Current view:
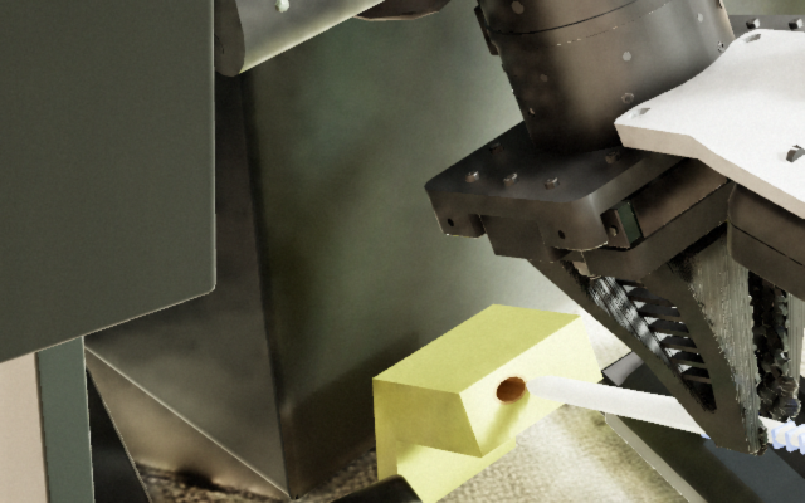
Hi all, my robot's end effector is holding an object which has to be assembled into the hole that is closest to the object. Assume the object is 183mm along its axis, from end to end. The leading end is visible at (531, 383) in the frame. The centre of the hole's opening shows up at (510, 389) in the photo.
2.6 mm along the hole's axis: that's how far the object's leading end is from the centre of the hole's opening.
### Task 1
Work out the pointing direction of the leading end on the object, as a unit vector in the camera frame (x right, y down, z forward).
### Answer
[-0.58, -0.08, 0.81]
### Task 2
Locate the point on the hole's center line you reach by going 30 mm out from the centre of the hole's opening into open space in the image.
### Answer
(574, 399)
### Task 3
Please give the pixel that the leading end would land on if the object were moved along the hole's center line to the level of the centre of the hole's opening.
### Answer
(525, 382)
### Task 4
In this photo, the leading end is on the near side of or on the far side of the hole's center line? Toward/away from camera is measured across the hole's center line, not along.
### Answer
Far side
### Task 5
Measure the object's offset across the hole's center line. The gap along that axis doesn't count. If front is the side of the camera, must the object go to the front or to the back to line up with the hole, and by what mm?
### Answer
To the front, 5 mm.
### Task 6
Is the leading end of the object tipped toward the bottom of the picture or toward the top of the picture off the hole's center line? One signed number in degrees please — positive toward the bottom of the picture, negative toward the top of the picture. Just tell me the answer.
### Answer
-1.1
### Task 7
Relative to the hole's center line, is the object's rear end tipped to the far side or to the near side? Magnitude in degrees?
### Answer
Far side, 0.7 degrees
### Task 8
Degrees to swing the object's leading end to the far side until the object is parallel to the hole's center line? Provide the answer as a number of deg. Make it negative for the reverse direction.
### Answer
0.7
